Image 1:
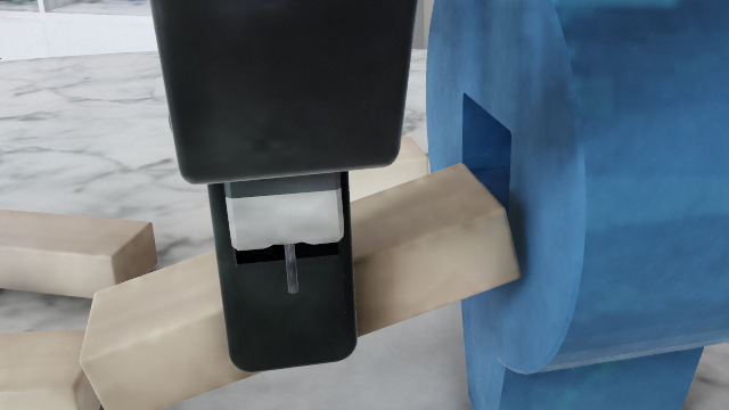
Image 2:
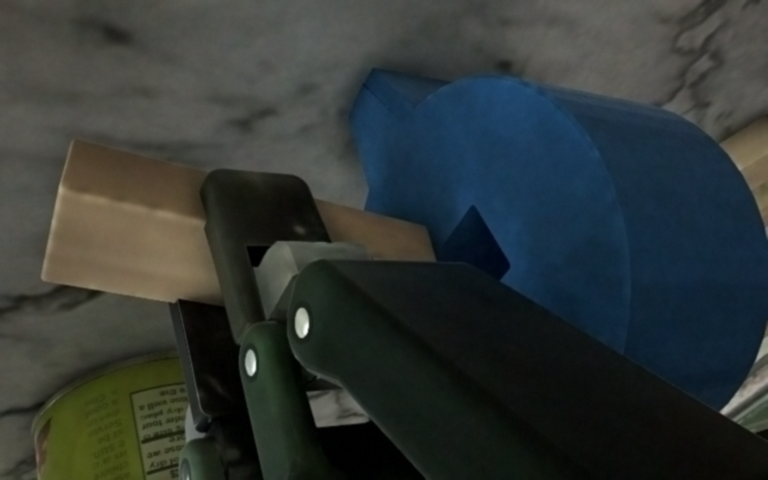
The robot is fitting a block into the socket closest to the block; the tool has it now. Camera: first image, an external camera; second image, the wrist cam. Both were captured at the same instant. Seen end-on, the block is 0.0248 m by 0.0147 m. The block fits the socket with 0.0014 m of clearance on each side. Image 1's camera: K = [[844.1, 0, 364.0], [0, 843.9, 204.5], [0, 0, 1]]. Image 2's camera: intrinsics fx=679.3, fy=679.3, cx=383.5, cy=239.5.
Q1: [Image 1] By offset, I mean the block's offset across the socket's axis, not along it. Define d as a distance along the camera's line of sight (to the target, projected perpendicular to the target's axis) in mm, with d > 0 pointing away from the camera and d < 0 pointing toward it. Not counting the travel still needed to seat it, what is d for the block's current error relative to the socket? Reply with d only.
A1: -8.2

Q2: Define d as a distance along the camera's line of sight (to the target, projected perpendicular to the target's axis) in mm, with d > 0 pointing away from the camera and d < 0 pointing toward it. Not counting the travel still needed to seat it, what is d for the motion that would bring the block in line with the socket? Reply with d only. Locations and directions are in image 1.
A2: 8.2
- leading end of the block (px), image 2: (409,283)
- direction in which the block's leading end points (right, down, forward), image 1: [0.94, -0.33, 0.06]
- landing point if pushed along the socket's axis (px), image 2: (418,283)

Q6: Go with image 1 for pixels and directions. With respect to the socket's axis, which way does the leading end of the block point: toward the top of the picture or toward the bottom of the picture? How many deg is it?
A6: up, 13°

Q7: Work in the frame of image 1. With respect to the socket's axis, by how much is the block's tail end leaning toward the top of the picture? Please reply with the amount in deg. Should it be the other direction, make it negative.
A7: -13

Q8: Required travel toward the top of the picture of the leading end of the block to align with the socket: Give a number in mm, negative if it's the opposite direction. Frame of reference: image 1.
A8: 12.2
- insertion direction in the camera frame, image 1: [0.98, -0.11, 0.18]

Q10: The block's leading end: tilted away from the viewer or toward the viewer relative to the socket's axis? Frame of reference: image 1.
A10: toward

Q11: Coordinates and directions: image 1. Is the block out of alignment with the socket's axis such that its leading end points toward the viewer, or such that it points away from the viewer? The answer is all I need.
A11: toward

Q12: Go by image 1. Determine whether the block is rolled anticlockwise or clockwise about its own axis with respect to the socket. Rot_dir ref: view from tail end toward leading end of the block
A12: anticlockwise
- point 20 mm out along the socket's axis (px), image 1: (385,163)
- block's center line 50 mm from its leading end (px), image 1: (236,308)
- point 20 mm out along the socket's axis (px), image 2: (381,278)
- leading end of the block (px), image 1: (491,216)
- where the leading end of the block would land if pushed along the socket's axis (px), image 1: (505,214)
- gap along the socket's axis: 2.7 mm
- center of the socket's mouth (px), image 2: (458,276)

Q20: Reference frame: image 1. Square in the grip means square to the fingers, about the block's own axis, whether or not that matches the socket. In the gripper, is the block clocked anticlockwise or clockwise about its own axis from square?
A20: anticlockwise
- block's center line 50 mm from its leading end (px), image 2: (193,238)
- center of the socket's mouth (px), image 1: (484,153)

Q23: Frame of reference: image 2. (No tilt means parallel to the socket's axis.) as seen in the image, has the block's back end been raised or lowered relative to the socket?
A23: it's been raised.

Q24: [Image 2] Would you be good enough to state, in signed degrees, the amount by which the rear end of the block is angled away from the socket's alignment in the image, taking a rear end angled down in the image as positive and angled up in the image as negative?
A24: -12°

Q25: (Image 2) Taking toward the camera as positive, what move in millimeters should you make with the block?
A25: 14.6 mm

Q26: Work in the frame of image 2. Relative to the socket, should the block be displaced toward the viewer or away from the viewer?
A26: Toward the viewer
